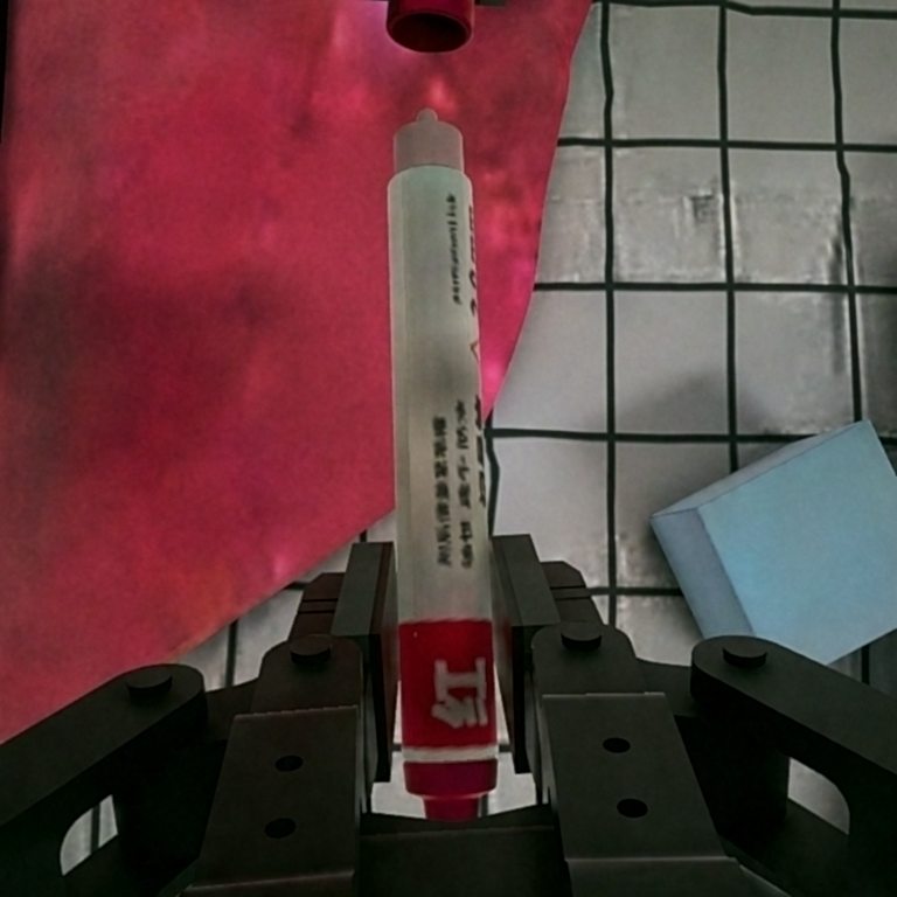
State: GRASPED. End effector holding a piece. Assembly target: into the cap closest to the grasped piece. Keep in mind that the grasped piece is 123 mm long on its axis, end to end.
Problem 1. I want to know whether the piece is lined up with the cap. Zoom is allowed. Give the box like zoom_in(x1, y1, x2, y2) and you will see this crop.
zoom_in(210, 0, 620, 410)
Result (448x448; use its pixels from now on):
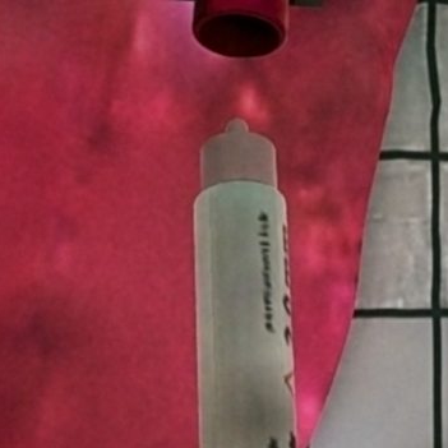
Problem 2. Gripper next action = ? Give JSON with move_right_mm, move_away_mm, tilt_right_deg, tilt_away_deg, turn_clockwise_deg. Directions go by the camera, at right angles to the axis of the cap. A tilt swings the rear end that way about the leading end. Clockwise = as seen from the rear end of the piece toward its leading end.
{"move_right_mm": -0.3, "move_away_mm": 2.3, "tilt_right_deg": -5, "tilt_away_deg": 8, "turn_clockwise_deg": 0}
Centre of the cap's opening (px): (239, 36)
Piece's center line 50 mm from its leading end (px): (247, 404)
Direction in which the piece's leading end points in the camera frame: [-0.04, -0.97, 0.23]
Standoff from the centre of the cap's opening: 16.0 mm
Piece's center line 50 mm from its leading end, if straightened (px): (220, 414)
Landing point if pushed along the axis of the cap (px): (241, 29)
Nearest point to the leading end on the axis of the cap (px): (234, 126)
